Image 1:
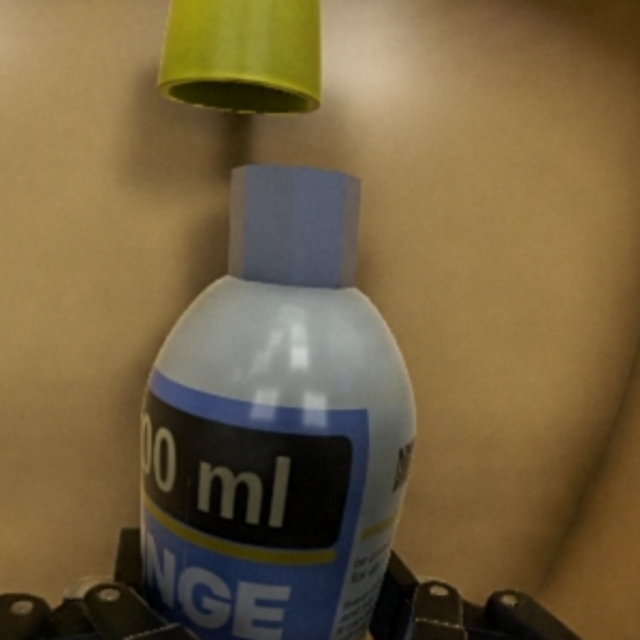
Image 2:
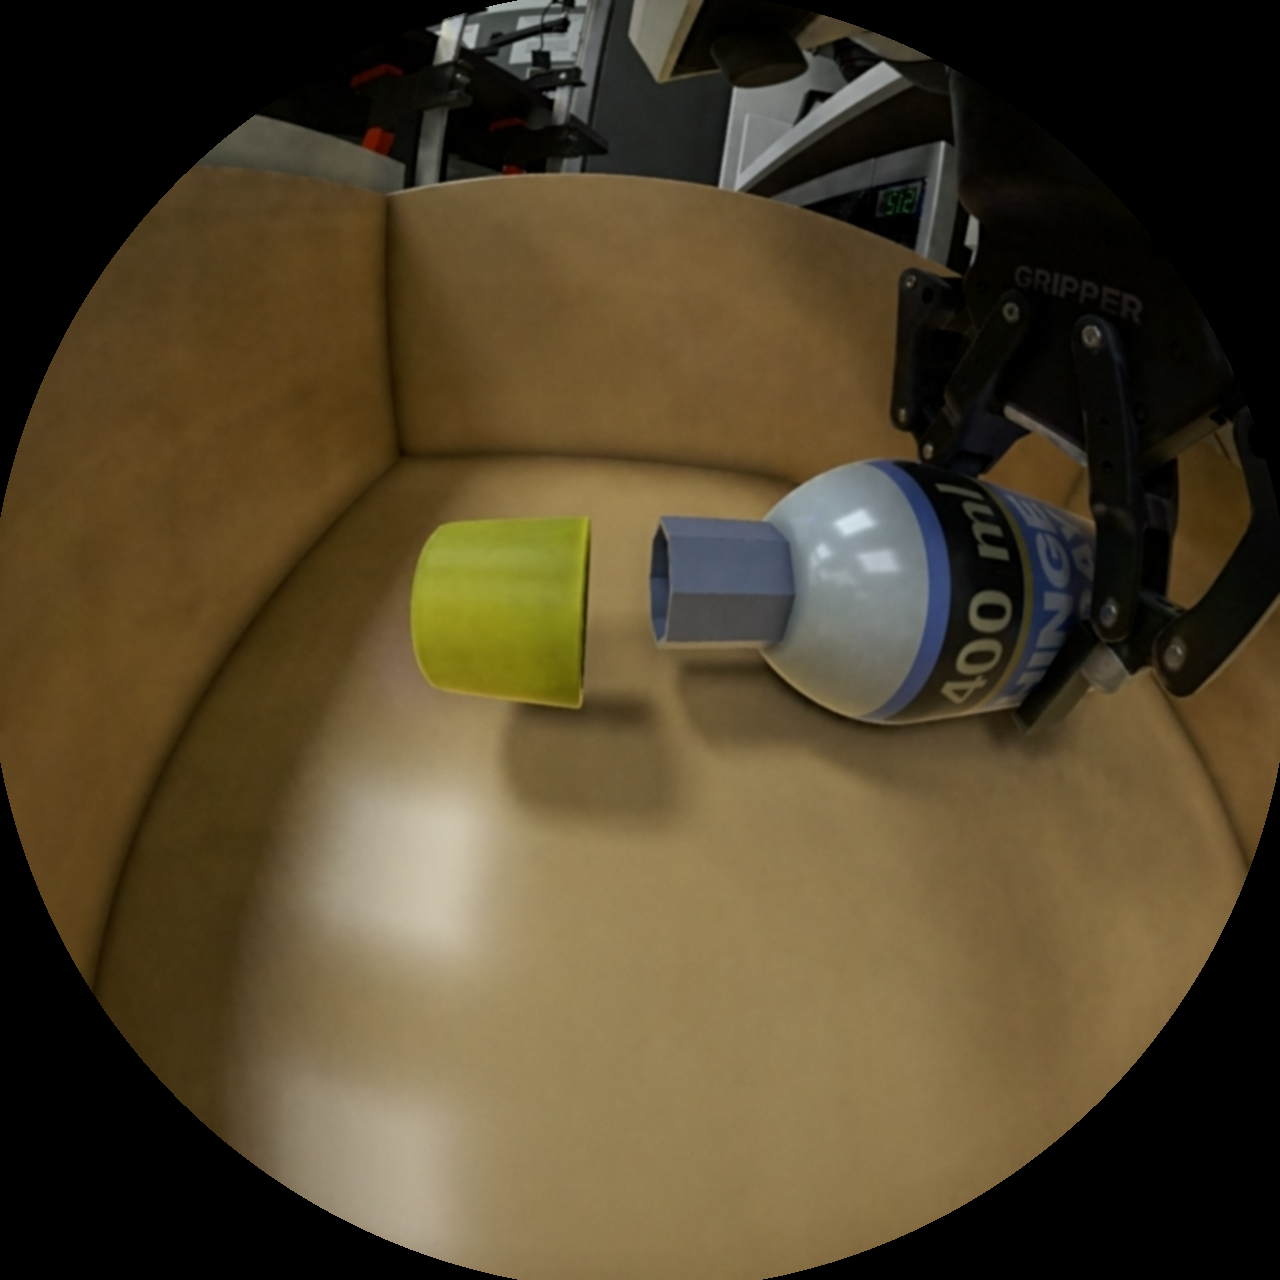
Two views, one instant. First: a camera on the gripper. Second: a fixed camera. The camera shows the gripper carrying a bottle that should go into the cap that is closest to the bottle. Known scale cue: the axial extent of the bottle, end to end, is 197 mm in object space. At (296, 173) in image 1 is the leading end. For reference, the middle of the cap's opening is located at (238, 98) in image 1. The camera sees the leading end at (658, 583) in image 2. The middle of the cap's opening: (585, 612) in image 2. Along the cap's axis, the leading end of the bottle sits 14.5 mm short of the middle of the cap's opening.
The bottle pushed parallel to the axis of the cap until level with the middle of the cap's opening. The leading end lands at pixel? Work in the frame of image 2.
(588, 579)
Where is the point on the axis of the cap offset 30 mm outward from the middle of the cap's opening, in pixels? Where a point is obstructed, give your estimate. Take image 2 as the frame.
(747, 622)
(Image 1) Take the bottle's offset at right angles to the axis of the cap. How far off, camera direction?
5.7 mm too far from the camera.
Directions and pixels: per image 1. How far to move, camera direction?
5.7 mm toward the camera.
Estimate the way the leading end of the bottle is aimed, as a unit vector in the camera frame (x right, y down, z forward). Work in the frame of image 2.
[-0.99, 0.01, -0.12]
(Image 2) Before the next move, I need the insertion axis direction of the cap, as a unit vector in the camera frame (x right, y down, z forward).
[-0.99, -0.05, -0.10]
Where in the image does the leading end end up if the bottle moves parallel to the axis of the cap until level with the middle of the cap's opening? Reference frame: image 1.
(302, 110)
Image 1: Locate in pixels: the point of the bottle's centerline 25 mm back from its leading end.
(290, 282)
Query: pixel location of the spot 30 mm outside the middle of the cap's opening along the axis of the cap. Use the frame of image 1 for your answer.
(226, 233)
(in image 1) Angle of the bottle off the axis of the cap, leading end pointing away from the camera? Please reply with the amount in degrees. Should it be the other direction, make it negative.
1
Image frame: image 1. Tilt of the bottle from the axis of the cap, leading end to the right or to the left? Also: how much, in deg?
4° left
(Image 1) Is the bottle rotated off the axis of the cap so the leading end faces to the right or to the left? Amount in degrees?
4° left
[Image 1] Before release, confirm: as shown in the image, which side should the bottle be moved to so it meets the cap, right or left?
Left
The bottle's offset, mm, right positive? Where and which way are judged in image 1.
13.5 mm
